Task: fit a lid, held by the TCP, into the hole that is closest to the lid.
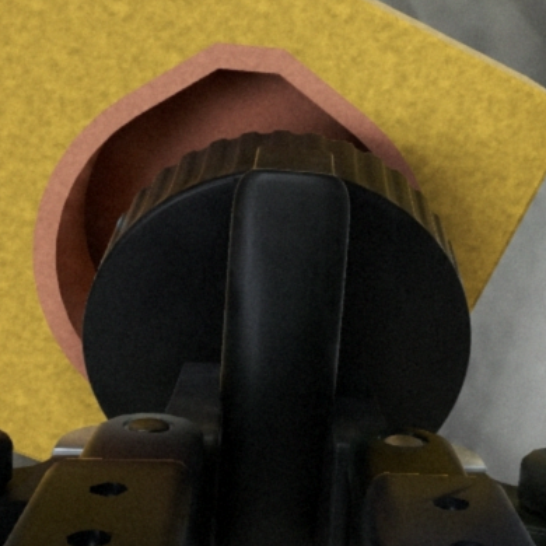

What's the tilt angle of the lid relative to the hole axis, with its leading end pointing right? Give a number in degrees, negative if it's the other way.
1

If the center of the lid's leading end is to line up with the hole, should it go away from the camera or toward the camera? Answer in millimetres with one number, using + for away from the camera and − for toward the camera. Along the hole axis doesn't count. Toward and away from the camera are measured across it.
-4.4

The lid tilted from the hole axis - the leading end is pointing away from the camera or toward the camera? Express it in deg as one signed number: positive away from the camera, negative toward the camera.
-6

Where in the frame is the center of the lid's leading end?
x=283, y=299

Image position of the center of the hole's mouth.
x=237, y=265

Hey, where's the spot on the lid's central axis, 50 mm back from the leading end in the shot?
x=274, y=451

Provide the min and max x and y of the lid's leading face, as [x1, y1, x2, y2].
[102, 129, 458, 444]

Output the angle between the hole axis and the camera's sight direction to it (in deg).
19 degrees

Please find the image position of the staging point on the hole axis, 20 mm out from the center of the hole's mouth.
x=232, y=301

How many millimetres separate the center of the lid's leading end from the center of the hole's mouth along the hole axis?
5.5 mm

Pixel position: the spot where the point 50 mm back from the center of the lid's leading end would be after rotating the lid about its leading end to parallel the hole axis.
x=282, y=420

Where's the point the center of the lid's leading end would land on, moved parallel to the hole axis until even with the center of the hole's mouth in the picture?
x=283, y=289
